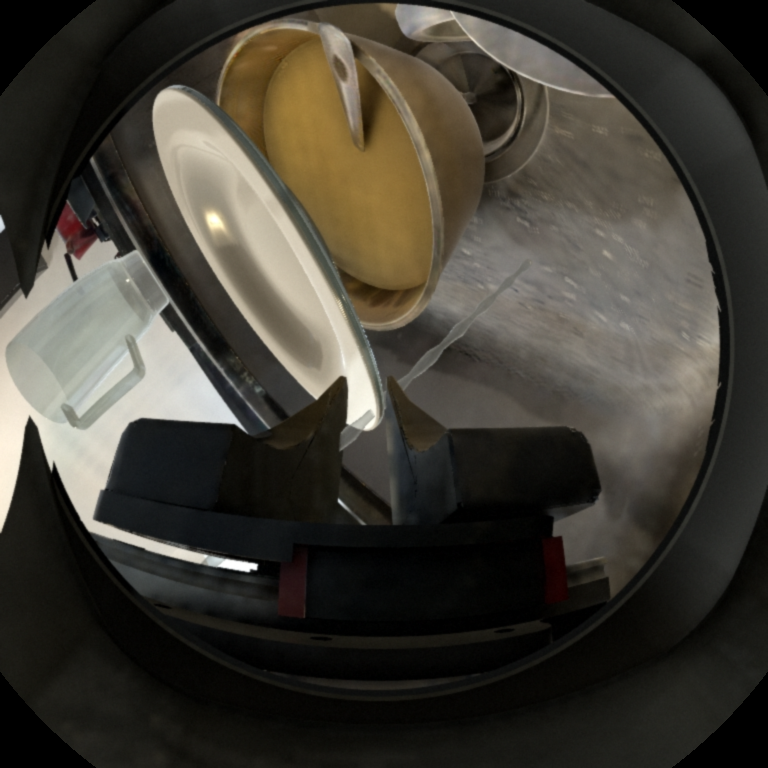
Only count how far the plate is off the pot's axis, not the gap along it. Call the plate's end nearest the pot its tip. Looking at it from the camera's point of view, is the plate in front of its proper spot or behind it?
behind
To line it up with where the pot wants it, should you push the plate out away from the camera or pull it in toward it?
Pull in
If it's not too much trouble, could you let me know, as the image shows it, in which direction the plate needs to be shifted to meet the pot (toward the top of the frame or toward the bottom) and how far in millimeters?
Toward the top of the frame, 27 mm
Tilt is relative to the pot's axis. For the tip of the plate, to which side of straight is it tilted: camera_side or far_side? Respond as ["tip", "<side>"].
["tip", "camera_side"]
